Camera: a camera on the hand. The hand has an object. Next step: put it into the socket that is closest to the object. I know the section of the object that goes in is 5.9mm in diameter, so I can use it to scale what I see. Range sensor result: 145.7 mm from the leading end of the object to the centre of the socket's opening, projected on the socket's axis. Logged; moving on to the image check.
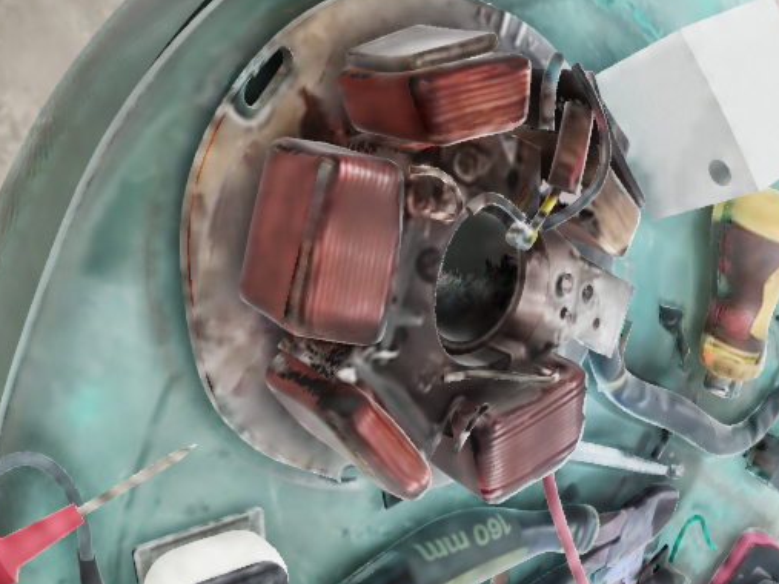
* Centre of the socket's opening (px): (719, 173)
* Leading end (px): (197, 443)
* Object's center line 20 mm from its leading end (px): (99, 501)
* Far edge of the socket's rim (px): (711, 177)
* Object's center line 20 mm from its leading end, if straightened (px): (99, 501)
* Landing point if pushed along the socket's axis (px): (697, 152)

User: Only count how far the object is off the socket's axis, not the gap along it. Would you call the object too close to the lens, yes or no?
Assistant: No

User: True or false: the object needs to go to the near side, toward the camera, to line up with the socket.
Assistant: True

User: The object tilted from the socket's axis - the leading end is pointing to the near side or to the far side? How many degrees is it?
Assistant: 1° to the near side
